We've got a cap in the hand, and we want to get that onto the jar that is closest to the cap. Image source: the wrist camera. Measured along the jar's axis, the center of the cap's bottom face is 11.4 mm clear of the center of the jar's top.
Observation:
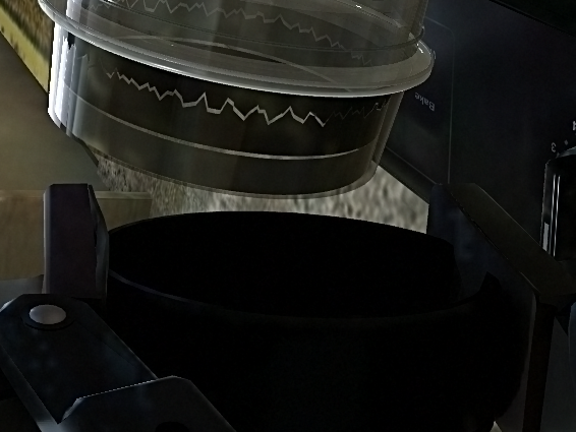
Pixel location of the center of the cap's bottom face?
[285, 255]
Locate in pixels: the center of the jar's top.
[209, 125]
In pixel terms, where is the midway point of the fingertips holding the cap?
[257, 239]
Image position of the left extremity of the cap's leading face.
[89, 242]
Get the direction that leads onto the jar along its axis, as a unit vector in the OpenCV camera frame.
[0.15, -0.94, -0.31]
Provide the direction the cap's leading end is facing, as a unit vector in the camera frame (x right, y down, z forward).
[0.01, -1.00, -0.09]
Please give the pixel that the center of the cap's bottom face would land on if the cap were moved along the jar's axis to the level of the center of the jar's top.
[303, 179]
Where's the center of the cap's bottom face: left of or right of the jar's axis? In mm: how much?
14.2 mm right
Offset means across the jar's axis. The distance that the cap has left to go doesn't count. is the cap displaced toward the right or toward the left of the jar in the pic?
toward the right
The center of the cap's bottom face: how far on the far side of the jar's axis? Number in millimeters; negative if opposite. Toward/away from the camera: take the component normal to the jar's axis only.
-12.6
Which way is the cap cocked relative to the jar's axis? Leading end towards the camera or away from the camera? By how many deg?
11° away
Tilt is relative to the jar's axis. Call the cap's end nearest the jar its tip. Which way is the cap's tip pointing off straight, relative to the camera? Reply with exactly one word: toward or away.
away
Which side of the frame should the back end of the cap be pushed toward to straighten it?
Left
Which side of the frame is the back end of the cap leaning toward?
Right
